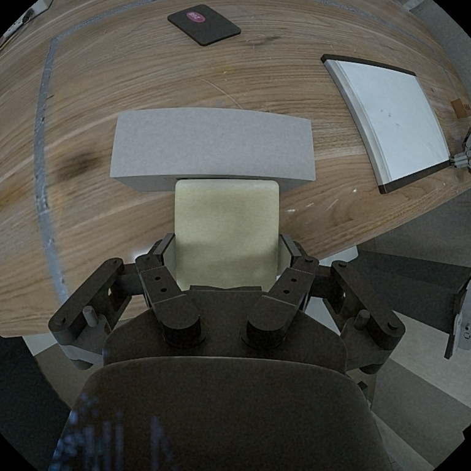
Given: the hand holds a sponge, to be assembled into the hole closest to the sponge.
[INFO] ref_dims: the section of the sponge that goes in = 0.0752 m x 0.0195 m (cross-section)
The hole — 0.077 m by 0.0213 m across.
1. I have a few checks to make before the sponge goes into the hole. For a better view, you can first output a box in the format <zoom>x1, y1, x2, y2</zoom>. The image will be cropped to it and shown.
<zoom>100, 140, 330, 370</zoom>
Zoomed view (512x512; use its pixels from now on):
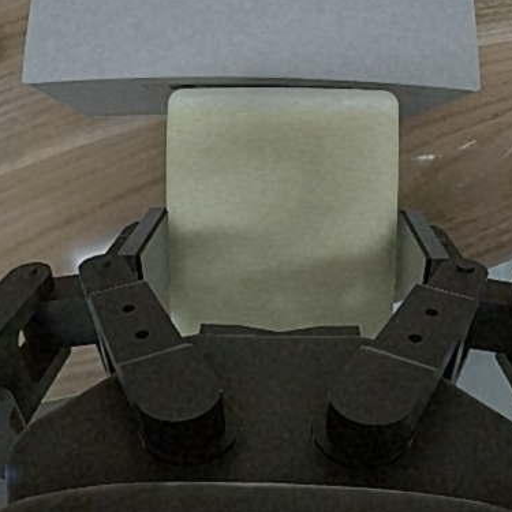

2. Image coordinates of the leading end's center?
(287, 90)

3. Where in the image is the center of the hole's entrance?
(285, 92)

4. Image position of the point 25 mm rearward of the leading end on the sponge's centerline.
(286, 167)

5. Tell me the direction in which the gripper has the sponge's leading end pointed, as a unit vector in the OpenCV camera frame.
[0.01, -1.00, -0.06]

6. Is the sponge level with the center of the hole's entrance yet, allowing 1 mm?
yes

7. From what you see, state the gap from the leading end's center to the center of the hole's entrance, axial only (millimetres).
1.0

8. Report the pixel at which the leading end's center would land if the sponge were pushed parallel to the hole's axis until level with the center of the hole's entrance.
(287, 87)

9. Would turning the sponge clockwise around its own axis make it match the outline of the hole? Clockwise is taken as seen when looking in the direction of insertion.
yes

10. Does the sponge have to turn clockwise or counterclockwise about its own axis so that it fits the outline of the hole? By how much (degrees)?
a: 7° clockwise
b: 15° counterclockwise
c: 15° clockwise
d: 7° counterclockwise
a

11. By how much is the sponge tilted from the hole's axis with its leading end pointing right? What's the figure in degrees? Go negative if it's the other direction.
1

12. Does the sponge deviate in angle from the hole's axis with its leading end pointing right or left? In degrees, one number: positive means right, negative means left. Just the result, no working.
1

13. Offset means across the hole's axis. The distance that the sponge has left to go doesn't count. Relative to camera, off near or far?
Near

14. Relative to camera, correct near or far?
Far

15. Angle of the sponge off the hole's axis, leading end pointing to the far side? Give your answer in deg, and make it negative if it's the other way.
-1
